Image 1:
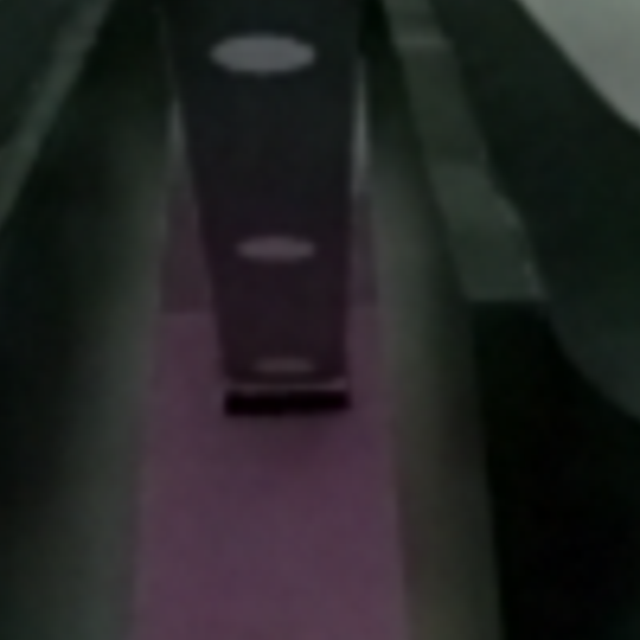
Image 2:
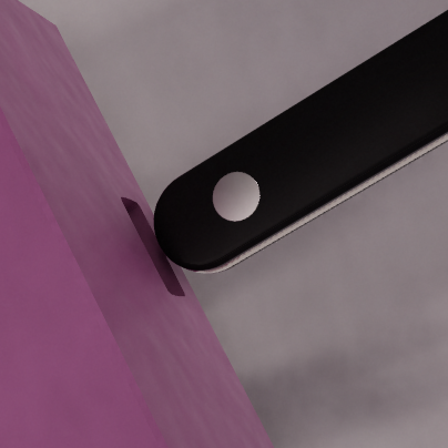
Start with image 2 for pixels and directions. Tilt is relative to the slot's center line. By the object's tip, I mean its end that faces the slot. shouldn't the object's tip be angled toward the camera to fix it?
yes
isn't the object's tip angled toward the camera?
no
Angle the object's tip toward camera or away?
toward
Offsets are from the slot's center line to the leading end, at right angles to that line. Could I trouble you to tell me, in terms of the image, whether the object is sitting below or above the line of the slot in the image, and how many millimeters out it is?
Below, 0.8 mm
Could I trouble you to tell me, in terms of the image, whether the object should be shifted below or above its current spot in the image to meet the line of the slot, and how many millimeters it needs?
Above, 0.8 mm
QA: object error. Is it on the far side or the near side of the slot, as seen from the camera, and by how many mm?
Far side, 1.6 mm
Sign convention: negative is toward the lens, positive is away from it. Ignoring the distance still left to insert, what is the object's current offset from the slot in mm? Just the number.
1.6
